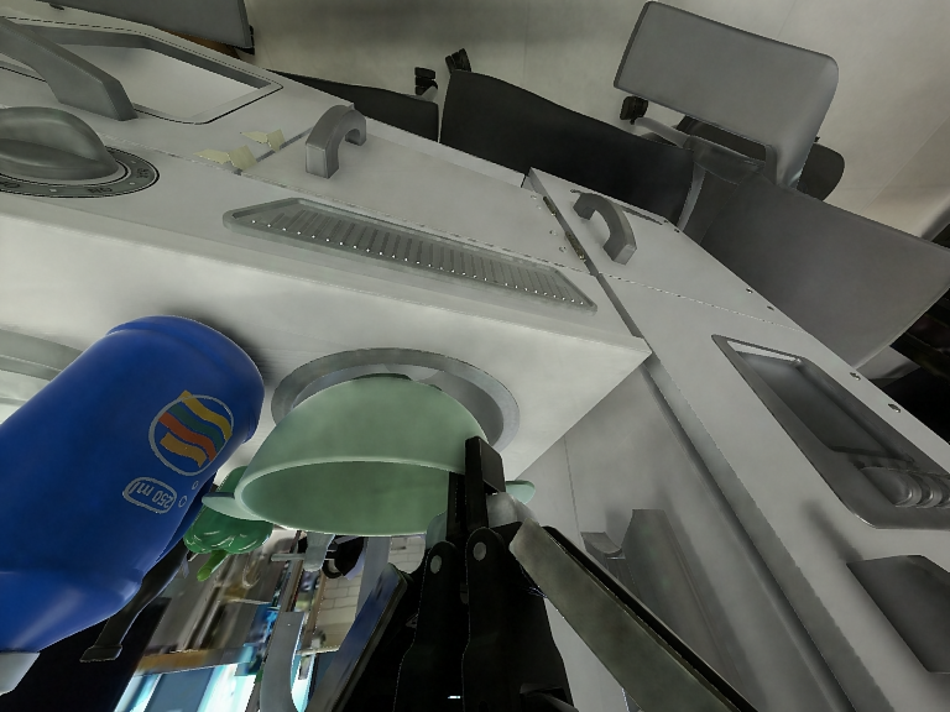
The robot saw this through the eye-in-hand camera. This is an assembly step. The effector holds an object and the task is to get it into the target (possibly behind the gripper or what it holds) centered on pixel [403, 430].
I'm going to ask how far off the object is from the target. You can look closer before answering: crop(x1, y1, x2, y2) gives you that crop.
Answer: crop(140, 180, 640, 680)
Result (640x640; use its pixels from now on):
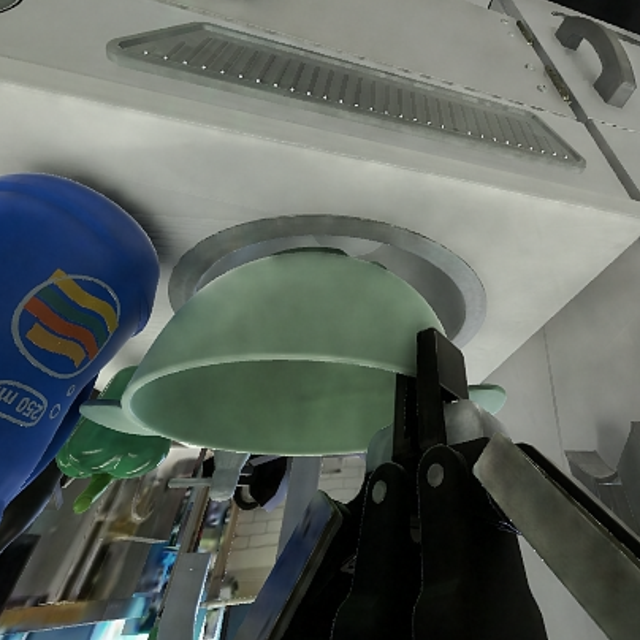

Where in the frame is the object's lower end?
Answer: [327, 292]

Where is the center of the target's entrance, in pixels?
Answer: [337, 320]

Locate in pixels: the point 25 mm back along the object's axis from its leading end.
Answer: [318, 341]

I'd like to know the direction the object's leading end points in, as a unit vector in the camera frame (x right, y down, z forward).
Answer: [-0.05, -0.74, 0.67]

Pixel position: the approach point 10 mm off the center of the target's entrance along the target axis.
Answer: [335, 337]

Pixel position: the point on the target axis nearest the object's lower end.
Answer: [337, 324]

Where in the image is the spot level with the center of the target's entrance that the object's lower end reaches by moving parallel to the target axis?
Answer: [327, 288]

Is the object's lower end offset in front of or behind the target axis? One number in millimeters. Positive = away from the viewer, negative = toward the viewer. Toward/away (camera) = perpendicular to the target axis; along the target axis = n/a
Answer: -31.0

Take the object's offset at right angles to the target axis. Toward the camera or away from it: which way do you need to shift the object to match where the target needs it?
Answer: Away

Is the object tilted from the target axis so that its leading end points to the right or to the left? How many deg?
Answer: 0°

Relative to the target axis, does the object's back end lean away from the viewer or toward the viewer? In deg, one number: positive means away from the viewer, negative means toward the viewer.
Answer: +1
